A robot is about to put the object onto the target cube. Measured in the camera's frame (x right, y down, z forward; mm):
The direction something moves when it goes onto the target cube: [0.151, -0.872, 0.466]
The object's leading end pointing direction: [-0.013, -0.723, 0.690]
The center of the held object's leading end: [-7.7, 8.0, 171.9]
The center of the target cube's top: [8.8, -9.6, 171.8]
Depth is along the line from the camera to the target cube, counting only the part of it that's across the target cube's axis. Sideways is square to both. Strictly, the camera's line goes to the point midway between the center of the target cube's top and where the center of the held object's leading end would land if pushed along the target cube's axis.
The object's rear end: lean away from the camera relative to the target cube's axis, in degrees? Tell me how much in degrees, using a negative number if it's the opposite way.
-16.4

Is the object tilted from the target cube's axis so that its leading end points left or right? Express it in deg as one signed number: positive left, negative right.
+7.9

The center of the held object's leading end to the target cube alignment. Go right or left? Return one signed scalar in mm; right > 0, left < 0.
+13

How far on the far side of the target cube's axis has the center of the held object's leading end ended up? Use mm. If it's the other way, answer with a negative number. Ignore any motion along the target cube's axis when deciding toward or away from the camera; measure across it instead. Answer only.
+10
